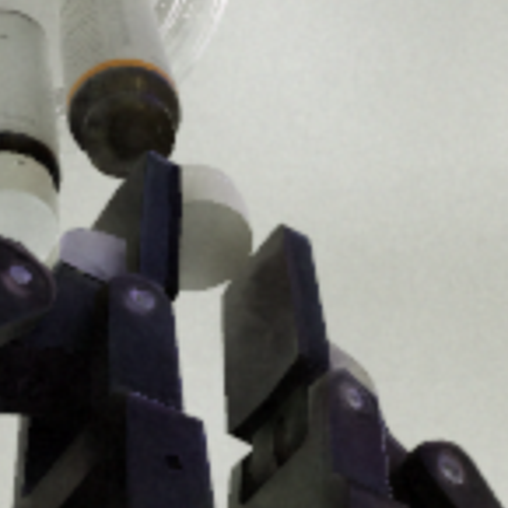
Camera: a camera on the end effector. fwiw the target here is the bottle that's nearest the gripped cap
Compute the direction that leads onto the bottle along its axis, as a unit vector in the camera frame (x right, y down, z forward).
[-0.22, -0.56, 0.80]

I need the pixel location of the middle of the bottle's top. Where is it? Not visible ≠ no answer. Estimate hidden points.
[130, 143]

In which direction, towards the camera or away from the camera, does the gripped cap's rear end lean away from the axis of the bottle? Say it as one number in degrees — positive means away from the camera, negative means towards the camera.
-5

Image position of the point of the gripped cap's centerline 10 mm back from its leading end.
[195, 237]

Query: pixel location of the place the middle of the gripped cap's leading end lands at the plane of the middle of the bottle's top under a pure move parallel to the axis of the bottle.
[178, 166]

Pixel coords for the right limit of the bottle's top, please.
[174, 133]

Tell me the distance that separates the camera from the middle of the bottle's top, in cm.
20.0 cm

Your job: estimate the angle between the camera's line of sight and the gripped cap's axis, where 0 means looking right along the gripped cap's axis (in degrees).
34

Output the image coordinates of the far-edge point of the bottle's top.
[138, 178]

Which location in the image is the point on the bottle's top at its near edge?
[121, 106]

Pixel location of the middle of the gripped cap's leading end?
[189, 207]

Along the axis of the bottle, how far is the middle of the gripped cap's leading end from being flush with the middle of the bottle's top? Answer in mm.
14.2 mm

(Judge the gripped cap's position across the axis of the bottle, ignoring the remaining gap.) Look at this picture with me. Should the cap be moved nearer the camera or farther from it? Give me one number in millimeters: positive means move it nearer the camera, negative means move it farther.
+8.3 mm

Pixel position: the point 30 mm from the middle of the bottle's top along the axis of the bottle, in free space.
[148, 237]
